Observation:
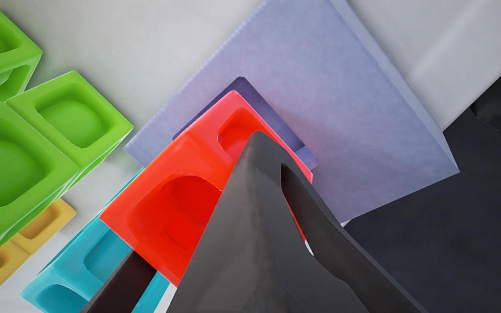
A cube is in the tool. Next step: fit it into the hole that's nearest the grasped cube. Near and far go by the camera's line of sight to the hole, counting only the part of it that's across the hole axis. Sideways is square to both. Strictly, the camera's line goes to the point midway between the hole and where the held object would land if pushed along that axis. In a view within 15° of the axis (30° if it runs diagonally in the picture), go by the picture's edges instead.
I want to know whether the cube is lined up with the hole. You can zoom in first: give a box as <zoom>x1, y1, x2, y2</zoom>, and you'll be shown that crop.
<zoom>110, 10, 390, 290</zoom>
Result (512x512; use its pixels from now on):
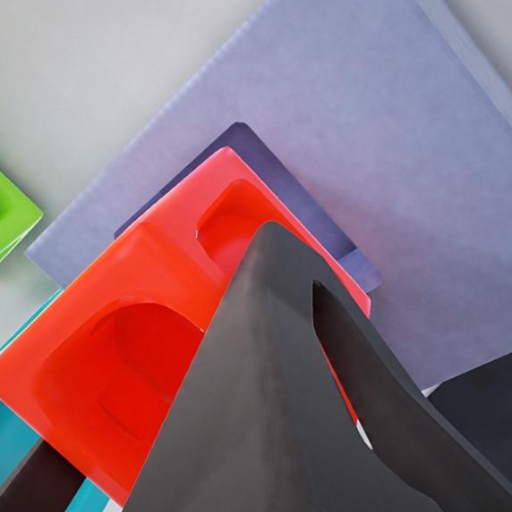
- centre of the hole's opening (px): [241, 257]
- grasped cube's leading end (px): [229, 283]
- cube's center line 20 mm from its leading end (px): [201, 330]
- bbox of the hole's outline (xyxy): [109, 116, 387, 364]
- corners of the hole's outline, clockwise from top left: [109, 236], [240, 116], [387, 281], [241, 364]
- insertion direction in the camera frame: [0.27, -0.53, 0.80]
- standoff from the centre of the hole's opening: 7.1 mm
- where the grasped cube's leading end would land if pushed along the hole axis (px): [239, 266]
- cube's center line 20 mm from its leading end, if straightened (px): [197, 341]
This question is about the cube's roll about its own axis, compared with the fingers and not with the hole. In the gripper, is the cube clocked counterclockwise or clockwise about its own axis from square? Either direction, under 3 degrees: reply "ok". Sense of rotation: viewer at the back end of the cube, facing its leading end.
ok
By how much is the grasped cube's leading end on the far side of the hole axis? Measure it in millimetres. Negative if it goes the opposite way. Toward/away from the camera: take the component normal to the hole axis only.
2.4
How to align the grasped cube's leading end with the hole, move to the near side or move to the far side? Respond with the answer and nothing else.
near side
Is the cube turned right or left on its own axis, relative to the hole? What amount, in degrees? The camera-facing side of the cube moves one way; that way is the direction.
2 degrees left
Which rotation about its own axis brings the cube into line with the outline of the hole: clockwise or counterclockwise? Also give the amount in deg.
2 degrees clockwise
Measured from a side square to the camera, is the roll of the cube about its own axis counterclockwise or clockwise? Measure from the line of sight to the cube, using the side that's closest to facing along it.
clockwise
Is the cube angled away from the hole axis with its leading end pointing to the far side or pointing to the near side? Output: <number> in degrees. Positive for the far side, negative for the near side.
8
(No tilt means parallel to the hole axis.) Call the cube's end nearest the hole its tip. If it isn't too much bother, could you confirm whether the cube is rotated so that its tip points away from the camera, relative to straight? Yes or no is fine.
Yes
